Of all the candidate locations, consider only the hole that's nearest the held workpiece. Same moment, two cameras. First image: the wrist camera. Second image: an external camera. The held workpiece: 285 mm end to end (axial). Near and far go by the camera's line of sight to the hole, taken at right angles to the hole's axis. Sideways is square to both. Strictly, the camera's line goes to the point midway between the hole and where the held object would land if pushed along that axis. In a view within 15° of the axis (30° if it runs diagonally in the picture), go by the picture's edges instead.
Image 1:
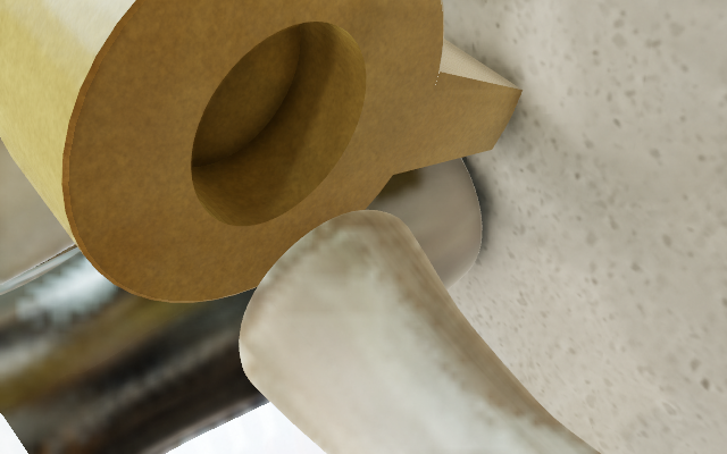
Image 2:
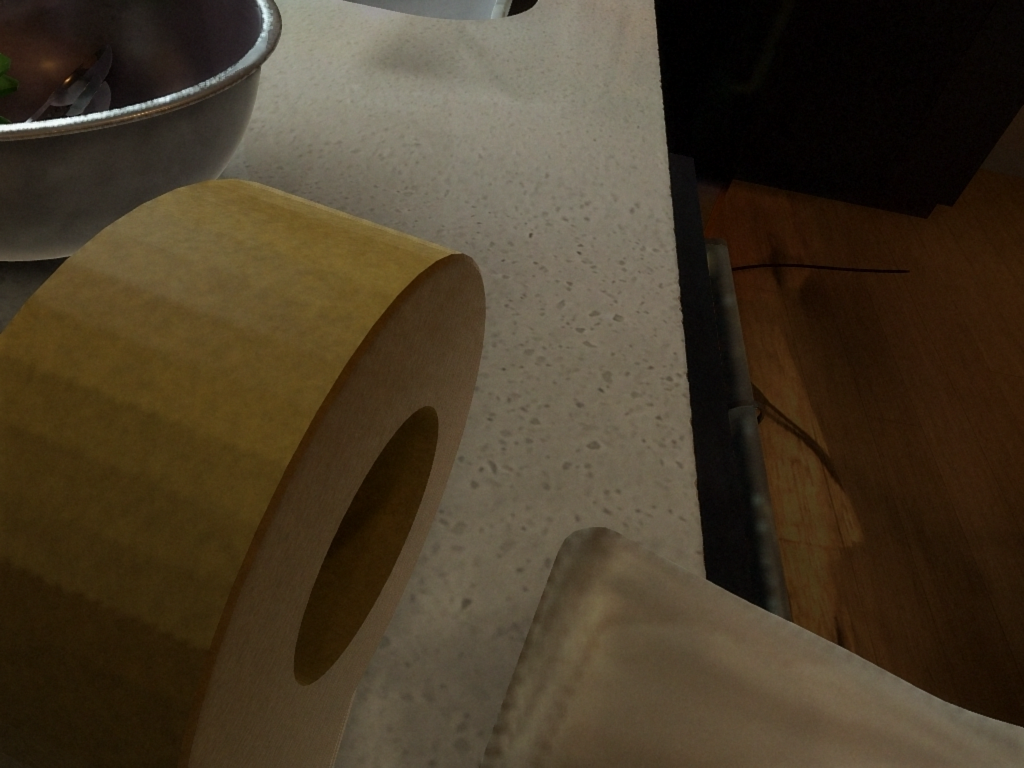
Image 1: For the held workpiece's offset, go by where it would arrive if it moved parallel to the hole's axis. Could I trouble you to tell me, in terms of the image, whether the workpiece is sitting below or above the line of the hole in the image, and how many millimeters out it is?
Below, 20 mm

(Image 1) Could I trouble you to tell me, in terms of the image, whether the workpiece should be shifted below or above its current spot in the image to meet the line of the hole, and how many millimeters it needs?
Above, 20 mm
